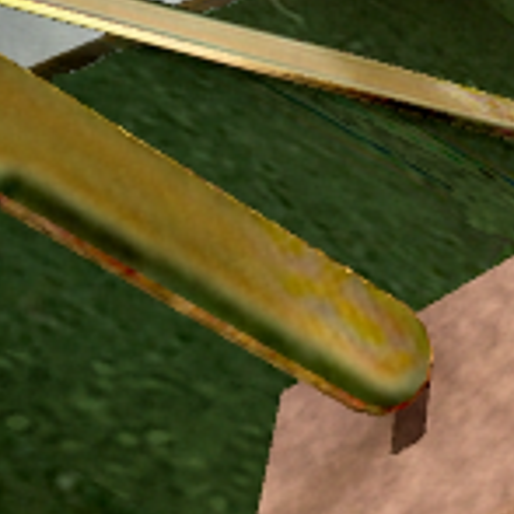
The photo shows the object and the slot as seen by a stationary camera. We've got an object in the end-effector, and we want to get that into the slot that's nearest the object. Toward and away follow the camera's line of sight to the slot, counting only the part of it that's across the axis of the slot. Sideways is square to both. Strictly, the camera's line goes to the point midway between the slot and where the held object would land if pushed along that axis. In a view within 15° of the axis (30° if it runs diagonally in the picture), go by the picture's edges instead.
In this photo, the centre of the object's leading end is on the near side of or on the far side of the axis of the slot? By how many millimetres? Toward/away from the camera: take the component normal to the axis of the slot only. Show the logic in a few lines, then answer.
Leading end at (424, 383), slot at (412, 399)
Gap along the axis ≈ 0.3 mm
Pushed straight in, it lands at (427, 386)
Its miss has a component of 2.2 px to the near side
Scale that way ≈ 6.04 px/mm
Offset = 2.2 / 6.04 = 0.4 mm
Answer: 0.4 mm to the near side
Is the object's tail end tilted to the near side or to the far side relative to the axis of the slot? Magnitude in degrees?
8° to the far side
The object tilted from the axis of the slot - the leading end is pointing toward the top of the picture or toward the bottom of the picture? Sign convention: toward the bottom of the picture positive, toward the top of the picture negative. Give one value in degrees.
-10
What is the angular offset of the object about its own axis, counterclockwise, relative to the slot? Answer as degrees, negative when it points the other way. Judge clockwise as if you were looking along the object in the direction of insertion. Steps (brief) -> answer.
Across its leading end, its midline runs from (409, 421) to (440, 346)
Matched to the slot, that would run from (421, 413) to (428, 355)
So it's rolled about 27° clockwise
Answer: -27
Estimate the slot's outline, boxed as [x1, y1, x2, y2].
[389, 347, 433, 454]
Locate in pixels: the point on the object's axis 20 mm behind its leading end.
(198, 249)
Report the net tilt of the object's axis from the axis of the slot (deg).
13
